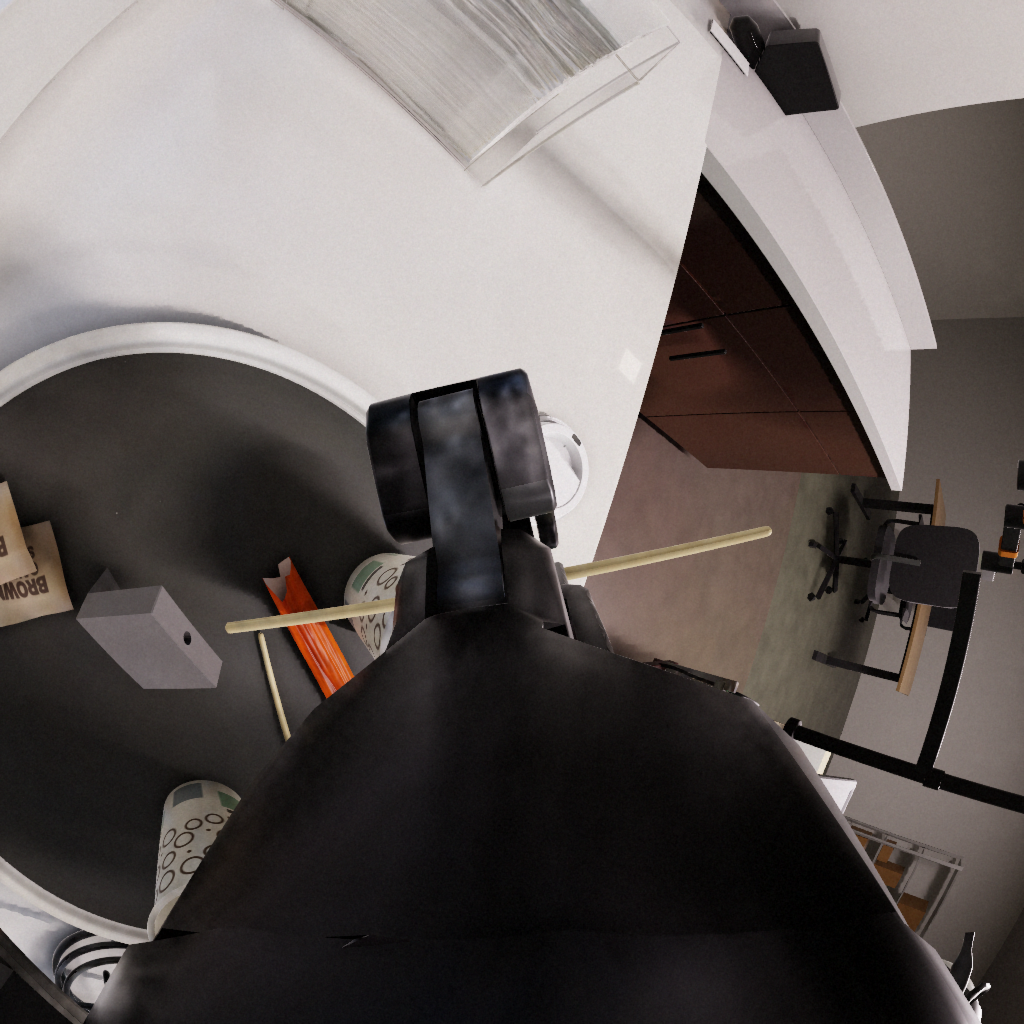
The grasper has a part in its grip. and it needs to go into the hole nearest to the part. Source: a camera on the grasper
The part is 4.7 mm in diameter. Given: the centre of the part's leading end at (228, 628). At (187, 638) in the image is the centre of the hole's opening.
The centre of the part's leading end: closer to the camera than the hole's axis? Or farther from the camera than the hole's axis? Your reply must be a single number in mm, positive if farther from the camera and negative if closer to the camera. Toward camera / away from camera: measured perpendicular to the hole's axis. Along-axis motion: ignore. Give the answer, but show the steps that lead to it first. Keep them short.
Leading end at (228, 628), hole at (187, 638)
Gap along the axis ≈ 21.5 mm
Pushed straight in, it lands at (188, 631)
Its miss has a component of 2.1 px farther from the camera
Scale that way ≈ 1.22 px/mm
Offset = 2.1 / 1.22 = 1.7 mm
So: 1.7

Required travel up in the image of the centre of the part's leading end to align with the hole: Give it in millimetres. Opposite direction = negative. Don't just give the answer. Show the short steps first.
Leading end at (228, 628), hole at (187, 638)
Gap along the axis ≈ 21.5 mm
Pushed straight in, it lands at (188, 631)
Its miss has a component of 7.0 px up in the image
Scale that way ≈ 2.28 px/mm
Offset = 7.0 / 2.28 = 3.1 mm
So: -3.1

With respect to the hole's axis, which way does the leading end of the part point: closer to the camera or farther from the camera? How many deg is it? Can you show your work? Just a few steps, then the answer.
If it were straight, the part would be seen about 60° from end-on
It's seen about 49° from end-on
Its tail end leans 60 - 49 = 11° closer to the camera, so its leading end points farther from the camera
So: farther, 11°

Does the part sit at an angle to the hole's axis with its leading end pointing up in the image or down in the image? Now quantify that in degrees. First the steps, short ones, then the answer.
Leading end at (228, 628)
50 mm back along its center line: (324, 614)
If it were straight, that would be at (334, 618)
The difference has a component of 4.0 px up in the image
At about 2.55 px/mm, that's 4.0 / 2.55 = 1.6 mm
Its tail end leans asin(1.6 / 50) = 2° that way, so its leading end points down in the image
So: down, 2°

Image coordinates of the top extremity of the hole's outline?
(186, 631)

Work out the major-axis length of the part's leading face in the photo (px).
11 px

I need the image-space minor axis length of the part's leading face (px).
7 px

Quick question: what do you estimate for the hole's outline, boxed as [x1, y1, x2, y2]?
[183, 631, 191, 645]

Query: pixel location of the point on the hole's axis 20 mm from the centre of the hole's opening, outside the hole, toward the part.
(224, 635)

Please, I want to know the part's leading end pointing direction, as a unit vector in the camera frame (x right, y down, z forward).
[-0.97, 0.20, 0.12]

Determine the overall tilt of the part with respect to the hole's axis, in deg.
10°
